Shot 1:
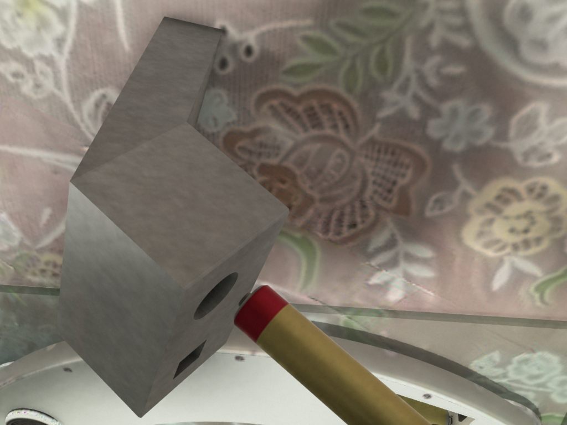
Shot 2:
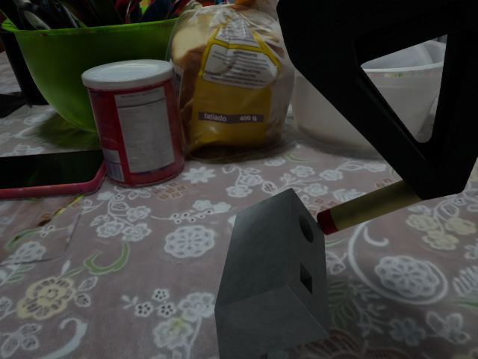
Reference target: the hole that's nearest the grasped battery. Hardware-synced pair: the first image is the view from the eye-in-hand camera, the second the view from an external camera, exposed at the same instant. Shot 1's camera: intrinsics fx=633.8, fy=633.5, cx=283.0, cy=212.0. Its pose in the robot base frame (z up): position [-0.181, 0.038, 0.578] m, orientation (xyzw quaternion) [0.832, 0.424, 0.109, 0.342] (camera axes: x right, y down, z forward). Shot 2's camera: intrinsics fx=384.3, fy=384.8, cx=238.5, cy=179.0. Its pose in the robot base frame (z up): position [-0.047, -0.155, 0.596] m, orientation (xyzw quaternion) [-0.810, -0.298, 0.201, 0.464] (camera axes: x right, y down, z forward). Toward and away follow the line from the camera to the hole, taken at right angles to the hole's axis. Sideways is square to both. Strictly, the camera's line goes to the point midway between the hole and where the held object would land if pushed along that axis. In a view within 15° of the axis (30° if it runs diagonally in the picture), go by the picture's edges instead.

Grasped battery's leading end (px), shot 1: (244, 298)
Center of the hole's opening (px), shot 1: (216, 296)
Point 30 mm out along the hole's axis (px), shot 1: (328, 400)
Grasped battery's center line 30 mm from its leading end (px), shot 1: (361, 400)
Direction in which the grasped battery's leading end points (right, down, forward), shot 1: [-0.76, -0.61, 0.24]
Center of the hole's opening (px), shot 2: (306, 228)
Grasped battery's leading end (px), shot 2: (318, 225)
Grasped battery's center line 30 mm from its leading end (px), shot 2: (387, 199)
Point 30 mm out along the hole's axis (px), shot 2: (373, 202)
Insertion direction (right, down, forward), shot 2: [-0.81, 0.41, 0.42]
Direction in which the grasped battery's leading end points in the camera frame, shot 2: [-0.83, 0.39, 0.40]
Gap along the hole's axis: 4.7 mm
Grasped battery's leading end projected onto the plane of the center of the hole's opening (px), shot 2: (309, 229)
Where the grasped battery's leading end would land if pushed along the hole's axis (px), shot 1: (227, 283)

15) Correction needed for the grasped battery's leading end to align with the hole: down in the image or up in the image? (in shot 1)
Down

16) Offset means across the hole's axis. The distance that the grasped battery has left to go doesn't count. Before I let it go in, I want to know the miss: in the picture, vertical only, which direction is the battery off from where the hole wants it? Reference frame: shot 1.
Up

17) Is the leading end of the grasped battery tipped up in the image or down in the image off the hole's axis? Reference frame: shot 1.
Down

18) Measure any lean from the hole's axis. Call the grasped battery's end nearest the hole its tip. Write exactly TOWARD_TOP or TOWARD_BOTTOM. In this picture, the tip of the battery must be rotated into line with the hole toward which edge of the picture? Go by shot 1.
TOWARD_TOP
